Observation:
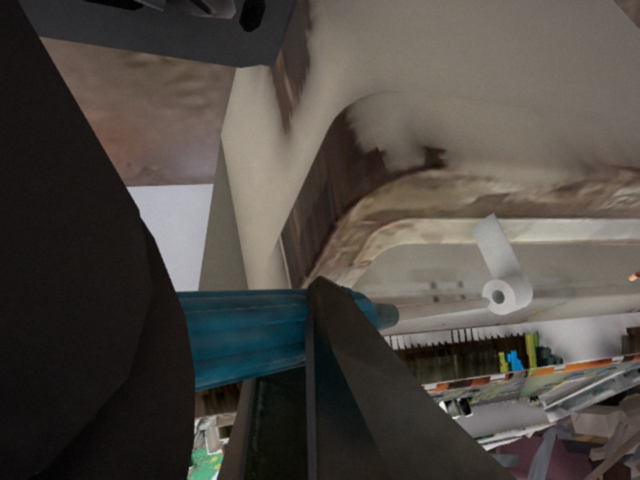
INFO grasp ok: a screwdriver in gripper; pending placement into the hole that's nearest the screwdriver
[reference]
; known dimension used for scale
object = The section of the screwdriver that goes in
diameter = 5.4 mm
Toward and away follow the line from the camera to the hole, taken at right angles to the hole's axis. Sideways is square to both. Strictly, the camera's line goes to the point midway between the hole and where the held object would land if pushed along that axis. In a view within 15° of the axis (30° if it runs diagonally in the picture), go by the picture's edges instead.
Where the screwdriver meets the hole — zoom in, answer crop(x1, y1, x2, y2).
crop(420, 250, 520, 350)
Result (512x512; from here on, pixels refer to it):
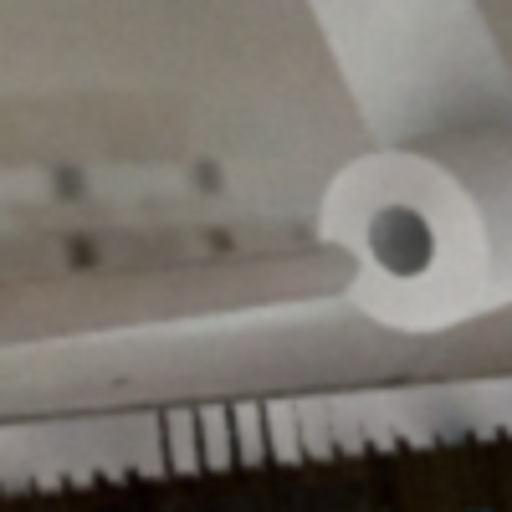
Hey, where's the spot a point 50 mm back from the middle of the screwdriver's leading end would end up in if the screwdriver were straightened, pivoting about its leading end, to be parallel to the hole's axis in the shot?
[28, 382]
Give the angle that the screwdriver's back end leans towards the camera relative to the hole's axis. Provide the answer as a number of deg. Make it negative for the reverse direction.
15
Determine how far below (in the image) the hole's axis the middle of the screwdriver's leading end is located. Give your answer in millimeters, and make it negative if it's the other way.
1
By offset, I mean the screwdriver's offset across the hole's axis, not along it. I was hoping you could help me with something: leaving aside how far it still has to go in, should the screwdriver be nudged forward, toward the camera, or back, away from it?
forward
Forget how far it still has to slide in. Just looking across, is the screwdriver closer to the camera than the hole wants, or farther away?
farther away
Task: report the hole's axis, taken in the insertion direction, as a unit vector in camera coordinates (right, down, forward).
[0.78, -0.13, 0.62]
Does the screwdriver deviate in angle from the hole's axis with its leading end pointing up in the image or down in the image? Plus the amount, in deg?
Down, 5°
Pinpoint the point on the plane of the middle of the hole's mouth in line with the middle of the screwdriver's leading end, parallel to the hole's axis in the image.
[371, 258]
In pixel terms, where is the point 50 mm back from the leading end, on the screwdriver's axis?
[129, 294]
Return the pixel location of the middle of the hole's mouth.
[400, 240]
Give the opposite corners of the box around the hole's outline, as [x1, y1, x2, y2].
[368, 205, 433, 275]
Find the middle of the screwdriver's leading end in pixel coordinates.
[353, 265]
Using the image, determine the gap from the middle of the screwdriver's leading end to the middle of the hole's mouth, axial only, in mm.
3 mm
